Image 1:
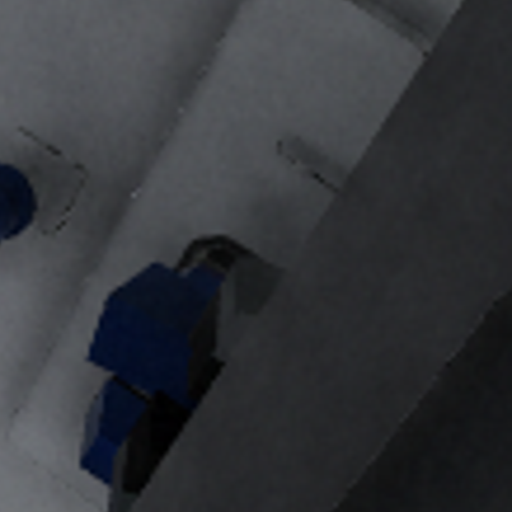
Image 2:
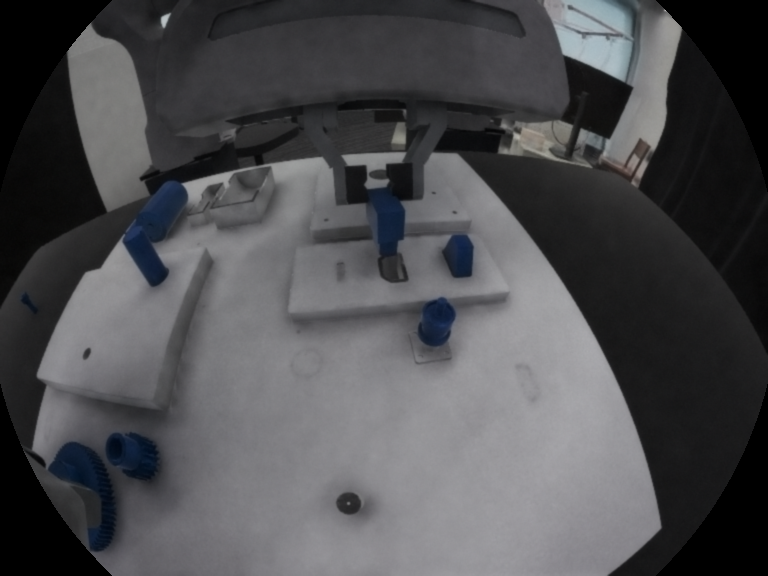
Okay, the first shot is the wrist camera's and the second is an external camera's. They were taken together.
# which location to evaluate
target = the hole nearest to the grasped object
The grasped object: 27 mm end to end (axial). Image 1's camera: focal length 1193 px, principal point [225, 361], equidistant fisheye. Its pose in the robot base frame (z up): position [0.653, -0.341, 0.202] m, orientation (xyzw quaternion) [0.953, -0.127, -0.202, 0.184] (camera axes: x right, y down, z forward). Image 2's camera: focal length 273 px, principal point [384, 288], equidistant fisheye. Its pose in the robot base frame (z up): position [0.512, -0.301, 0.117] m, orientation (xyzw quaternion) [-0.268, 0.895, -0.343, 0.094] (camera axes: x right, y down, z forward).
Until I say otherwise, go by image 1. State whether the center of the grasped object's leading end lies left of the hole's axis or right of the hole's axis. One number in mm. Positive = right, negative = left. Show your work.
Leading end at [226, 299], hole at [238, 286]
Gap along the axis ≈ 15.0 mm
Pushed straight in, it lands at [255, 269]
Its miss has a component of 16.1 px right
Scale that way ≈ 5.38 px/mm
Offset = 16.1 / 5.38 = 3.0 mm
=> 3.0

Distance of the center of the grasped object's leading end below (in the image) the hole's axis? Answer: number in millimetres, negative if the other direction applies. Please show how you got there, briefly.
Leading end at [226, 299], hole at [238, 286]
Gap along the axis ≈ 15.0 mm
Pushed straight in, it lands at [255, 269]
Its miss has a component of 19.6 px up in the image
Scale that way ≈ 5.24 px/mm
Offset = 19.6 / 5.24 = 3.7 mm
=> -3.7
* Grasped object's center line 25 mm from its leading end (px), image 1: [163, 358]
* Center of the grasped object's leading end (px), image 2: [383, 245]
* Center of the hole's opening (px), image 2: [392, 266]
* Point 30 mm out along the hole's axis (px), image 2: [394, 220]
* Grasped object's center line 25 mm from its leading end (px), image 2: [385, 203]
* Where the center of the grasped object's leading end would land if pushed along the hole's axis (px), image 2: [383, 266]

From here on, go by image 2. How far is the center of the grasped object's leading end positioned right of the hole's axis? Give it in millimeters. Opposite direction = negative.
-4.8

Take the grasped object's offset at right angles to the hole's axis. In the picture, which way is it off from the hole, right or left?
left
